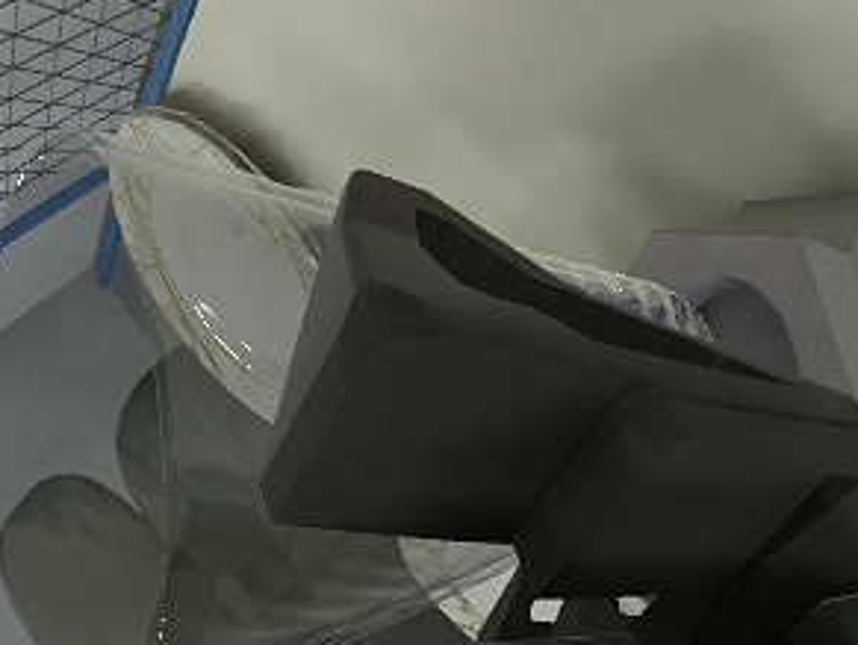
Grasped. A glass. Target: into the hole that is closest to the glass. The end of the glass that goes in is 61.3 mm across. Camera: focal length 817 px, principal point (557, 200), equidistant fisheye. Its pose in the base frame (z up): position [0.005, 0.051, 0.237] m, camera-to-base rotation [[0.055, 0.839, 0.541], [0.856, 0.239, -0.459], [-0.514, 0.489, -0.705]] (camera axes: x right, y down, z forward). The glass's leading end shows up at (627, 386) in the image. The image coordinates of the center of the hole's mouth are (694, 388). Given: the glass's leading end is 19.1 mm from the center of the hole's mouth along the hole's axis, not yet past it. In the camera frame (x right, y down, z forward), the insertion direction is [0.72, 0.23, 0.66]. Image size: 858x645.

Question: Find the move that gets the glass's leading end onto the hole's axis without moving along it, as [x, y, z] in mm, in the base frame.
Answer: [-4.0, 6.9, 0.2]
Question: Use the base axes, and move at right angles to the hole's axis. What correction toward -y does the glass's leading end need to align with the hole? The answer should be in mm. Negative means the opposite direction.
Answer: -6.9
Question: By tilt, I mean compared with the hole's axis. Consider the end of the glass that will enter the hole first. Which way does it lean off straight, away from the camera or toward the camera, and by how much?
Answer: Away from the camera, 10°
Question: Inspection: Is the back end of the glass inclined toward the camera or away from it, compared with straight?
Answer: The back end is inclined 10° toward the camera.
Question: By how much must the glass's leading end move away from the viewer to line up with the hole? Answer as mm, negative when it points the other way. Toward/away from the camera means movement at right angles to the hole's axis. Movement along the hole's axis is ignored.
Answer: -7.9
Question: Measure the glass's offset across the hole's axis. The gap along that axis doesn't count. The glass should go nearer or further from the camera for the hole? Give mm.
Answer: Nearer, 7.9 mm.
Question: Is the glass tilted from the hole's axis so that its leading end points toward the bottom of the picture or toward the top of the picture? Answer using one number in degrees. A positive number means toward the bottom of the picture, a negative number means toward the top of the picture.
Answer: -7
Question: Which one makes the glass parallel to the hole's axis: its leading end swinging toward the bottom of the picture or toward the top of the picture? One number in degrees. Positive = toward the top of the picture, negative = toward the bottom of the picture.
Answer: -7
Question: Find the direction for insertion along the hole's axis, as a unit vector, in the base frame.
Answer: [0.59, 0.37, -0.72]
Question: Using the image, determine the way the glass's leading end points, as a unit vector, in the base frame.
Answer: [0.56, 0.18, -0.81]
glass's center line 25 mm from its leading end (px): (572, 393)
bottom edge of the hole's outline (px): (681, 506)
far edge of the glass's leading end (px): (542, 378)
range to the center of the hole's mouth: 22.8 cm
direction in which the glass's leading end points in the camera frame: [0.60, 0.12, 0.79]
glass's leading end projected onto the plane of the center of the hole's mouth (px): (672, 390)
